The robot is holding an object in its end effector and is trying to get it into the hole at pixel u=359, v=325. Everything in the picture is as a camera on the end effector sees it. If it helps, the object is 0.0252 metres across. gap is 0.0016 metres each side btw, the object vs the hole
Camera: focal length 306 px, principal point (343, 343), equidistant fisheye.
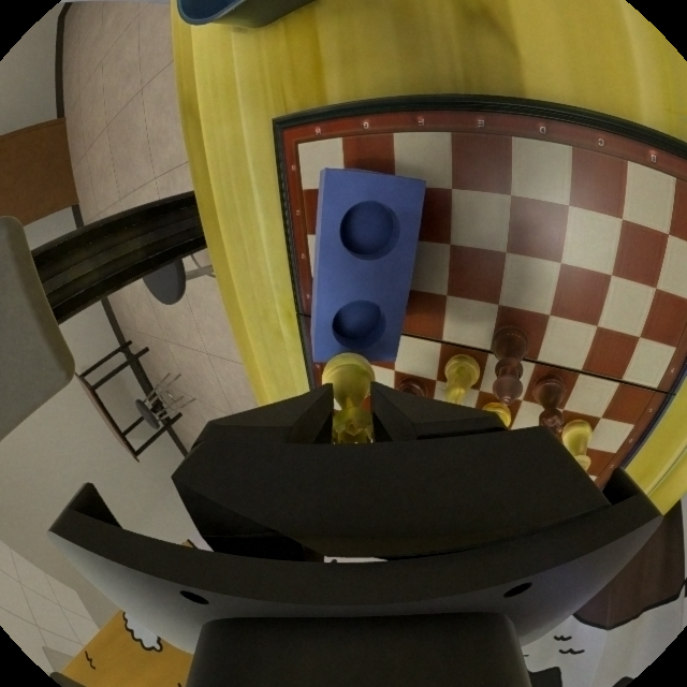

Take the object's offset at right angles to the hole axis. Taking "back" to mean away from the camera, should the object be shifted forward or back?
forward

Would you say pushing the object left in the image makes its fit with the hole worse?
Yes

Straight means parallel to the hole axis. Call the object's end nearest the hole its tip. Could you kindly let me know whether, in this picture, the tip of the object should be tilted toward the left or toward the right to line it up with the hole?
The tip should be tilted toward the left.
